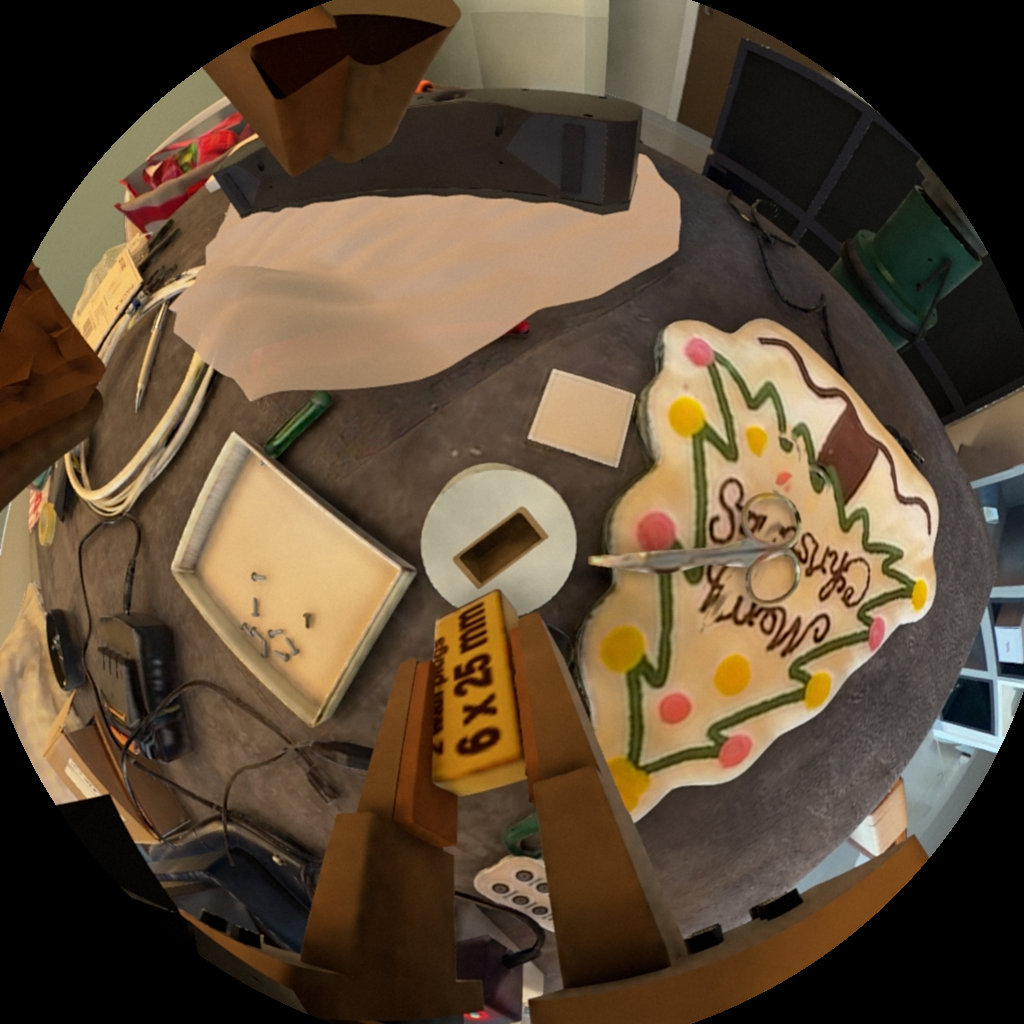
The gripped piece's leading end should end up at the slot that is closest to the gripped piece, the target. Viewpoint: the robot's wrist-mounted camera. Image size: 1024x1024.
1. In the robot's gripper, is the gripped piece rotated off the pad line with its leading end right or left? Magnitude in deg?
Right, 1°

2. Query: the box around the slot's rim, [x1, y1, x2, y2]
[457, 509, 542, 584]

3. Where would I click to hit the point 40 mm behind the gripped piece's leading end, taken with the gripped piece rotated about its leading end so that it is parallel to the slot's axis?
(482, 732)

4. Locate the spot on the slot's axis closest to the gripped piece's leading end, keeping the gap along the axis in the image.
(503, 559)

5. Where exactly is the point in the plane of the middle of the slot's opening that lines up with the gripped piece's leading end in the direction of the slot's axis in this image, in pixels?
(474, 596)

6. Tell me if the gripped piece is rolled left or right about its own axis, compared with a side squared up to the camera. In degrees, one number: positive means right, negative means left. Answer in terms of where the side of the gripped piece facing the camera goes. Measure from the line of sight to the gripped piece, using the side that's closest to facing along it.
-32

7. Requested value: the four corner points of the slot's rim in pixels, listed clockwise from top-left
(457, 557), (520, 509), (542, 538), (480, 584)

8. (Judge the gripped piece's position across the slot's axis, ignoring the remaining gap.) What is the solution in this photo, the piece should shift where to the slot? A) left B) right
B

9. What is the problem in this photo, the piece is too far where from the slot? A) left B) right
A

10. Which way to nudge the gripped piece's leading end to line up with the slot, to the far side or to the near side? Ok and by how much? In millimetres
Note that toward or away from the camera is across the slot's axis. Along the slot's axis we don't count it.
Near side, 12 mm

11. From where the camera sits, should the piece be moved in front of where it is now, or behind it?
in front

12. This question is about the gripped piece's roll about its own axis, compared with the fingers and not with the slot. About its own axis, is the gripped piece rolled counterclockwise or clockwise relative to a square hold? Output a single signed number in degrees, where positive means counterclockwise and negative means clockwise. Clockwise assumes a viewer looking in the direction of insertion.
+6

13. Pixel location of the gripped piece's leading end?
(475, 611)

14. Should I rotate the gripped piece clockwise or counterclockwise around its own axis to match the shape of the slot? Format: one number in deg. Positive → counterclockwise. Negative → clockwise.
+5

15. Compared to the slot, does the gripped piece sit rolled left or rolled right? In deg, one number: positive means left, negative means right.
-5

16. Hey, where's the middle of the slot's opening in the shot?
(500, 547)

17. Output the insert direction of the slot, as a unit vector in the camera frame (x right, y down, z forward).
[-0.11, -0.17, 0.98]

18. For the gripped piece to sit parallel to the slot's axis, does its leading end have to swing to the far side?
Yes
